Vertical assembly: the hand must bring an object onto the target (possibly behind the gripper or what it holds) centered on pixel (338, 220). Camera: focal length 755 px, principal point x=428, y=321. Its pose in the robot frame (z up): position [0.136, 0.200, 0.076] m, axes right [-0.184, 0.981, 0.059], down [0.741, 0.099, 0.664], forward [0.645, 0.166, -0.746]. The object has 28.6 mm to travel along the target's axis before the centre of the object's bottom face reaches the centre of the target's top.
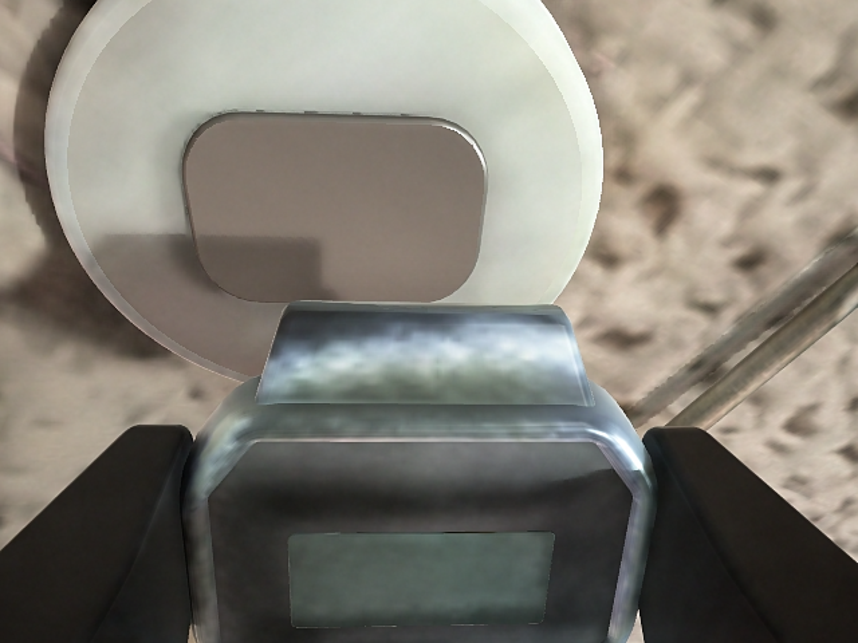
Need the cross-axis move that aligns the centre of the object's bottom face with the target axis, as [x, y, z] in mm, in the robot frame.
[-8.6, -8.3, 0.0]
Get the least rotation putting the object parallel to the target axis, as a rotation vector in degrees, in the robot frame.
[-3, 18, 0]
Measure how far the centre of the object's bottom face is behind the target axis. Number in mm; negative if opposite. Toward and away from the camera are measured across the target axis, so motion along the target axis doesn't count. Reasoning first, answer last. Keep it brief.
Leading end at x=416, y=513, target at x=338, y=220
Gap along the axis ≈ 28.6 mm
Pushed straight on, it lands at x=404, y=293
Its miss has a component of 73.1 px away from the viewer
Scale that way ≈ 7.54 px/mm
Offset = 73.1 / 7.54 = 9.7 mm
Answer: 9.7
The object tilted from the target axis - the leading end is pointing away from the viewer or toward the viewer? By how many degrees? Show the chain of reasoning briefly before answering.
If it were straight, the object would be seen about 56° from end-on
It's seen about 38° from end-on
Its back end leans 56 - 38 = 18° toward the viewer, so its leading end points away from the viewer
Answer: Away, 18°
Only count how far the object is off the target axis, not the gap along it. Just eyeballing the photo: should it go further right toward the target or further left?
It should go further left.
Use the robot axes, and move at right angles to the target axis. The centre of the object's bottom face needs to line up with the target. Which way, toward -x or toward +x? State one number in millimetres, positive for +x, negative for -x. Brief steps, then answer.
Move to the right ≈ -7.0 mm, along [-0.14, 0.99, 0.00]
Move away from the viewer ≈ -9.7 mm, along [0.99, 0.14, 0.00]
x: -7.0 × -0.14 + -9.7 × 0.99 = -8.6 mm
Answer: -8.6
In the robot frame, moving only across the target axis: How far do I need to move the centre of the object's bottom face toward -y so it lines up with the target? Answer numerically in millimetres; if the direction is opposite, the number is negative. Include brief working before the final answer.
Move to the right ≈ -7.0 mm, along [-0.14, 0.99, 0.00]
Move away from the viewer ≈ -9.7 mm, along [0.99, 0.14, 0.00]
y: -7.0 × 0.99 + -9.7 × 0.14 = -8.3 mm
Answer: 8.3
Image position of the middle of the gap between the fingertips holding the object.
x=394, y=470
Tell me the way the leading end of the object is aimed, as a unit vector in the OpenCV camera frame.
[-0.06, -0.40, 0.91]
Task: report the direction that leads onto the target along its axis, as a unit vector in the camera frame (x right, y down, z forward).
[-0.06, -0.66, 0.75]
